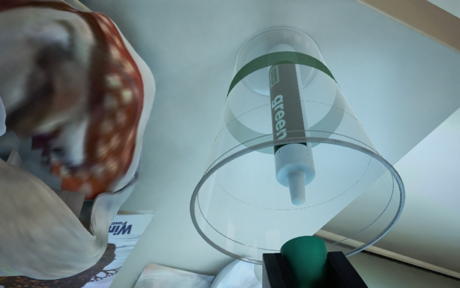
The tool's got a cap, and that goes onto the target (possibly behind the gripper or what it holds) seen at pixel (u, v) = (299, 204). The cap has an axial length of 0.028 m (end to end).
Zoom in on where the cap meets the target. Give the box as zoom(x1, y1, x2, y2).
zoom(190, 128, 350, 288)
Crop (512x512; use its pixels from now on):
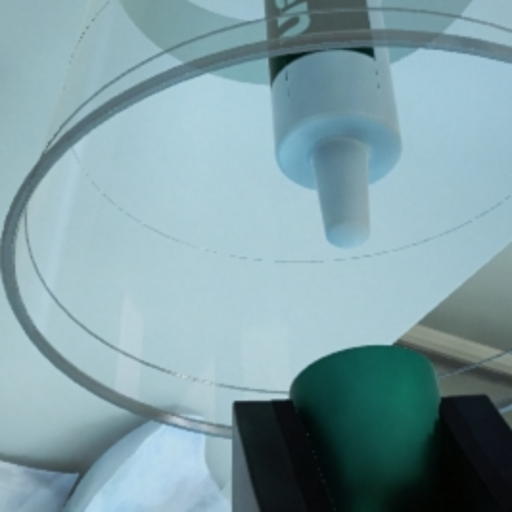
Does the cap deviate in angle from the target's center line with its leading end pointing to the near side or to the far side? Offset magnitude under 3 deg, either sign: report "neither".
neither
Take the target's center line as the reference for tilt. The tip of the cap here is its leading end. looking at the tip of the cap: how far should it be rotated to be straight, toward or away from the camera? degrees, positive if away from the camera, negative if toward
+2°
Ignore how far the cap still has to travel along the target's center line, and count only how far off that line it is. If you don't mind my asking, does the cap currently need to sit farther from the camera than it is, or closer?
farther
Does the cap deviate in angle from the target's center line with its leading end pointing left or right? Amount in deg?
0 deg
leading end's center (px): (360, 380)
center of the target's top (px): (349, 243)
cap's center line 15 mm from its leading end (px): (374, 502)
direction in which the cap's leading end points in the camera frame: [0.01, -0.74, 0.68]
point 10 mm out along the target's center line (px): (357, 306)
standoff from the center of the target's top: 25.6 mm
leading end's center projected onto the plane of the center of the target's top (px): (339, 207)
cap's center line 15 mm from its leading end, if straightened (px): (375, 500)
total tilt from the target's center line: 2 deg
